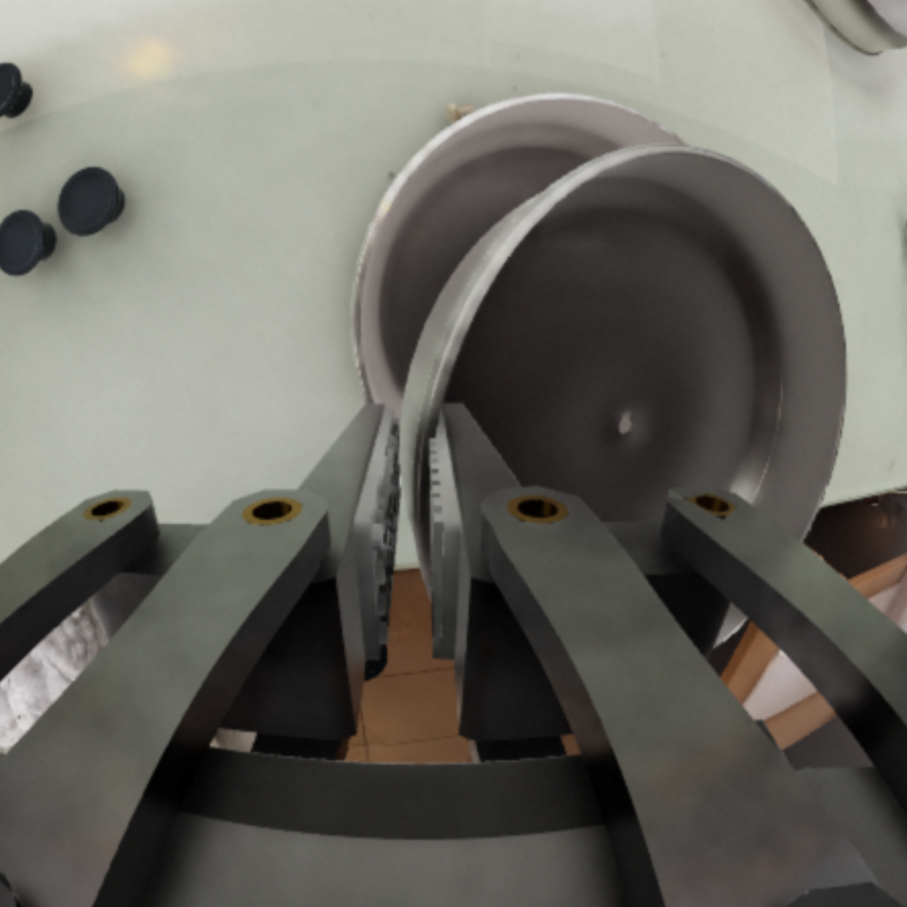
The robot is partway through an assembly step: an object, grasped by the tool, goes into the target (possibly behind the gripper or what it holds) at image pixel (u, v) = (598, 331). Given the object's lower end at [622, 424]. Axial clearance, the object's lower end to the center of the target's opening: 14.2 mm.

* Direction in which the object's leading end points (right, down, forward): [-0.22, -0.36, 0.91]
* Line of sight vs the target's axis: 32°
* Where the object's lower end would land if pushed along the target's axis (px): [601, 409]
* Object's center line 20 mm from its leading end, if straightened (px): [657, 449]
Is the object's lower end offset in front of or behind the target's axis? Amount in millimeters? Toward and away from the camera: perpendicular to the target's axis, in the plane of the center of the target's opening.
14 mm behind
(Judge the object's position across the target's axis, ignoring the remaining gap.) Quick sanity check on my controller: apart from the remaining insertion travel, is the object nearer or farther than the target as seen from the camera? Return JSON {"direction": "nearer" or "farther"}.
{"direction": "farther"}
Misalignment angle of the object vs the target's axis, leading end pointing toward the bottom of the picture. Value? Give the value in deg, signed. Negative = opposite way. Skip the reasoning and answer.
6
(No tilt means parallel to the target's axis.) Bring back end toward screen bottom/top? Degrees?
Toward screen bottom, 6°
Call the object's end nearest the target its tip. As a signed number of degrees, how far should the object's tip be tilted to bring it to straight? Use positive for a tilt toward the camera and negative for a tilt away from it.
-3°
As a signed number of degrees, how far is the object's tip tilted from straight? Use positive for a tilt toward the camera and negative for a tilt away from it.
+3°
